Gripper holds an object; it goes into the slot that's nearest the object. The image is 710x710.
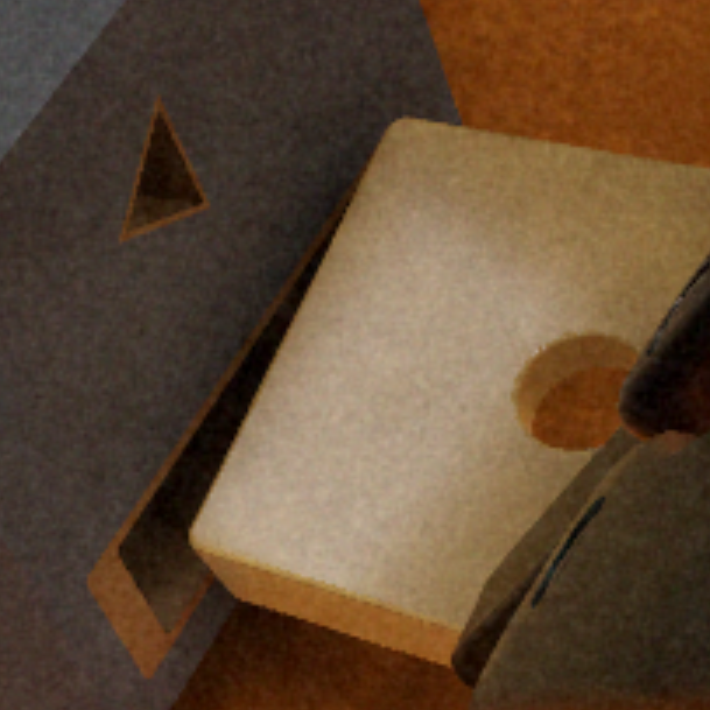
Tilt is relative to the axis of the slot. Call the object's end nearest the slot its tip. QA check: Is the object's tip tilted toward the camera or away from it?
The tip is tilted 5° toward the camera.
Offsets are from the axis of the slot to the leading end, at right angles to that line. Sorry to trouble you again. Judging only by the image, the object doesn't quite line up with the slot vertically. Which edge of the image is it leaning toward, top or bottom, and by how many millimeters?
Top, 4 mm
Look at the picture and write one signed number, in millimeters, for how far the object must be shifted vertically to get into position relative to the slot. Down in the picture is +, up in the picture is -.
+4 mm
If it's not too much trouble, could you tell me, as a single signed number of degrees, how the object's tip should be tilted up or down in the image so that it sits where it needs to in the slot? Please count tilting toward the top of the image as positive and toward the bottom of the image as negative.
-4°
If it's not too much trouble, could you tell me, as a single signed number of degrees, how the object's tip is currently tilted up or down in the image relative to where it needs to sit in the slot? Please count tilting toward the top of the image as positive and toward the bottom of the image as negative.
+4°
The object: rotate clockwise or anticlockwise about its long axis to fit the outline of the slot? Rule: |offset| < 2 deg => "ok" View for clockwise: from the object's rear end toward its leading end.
clockwise
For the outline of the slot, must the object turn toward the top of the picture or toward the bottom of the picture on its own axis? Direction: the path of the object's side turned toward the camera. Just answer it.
up
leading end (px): (308, 352)
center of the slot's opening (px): (269, 400)
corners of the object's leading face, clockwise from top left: (392, 112), (424, 179), (223, 595), (179, 544)
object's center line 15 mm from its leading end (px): (479, 394)
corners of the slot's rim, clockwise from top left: (365, 176), (402, 269), (167, 637), (115, 550)
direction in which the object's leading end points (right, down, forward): [-0.81, -0.26, 0.53]
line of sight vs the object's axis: 62 deg
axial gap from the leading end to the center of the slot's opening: 4 mm
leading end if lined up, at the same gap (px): (306, 406)
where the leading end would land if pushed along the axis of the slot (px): (271, 346)
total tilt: 6 deg
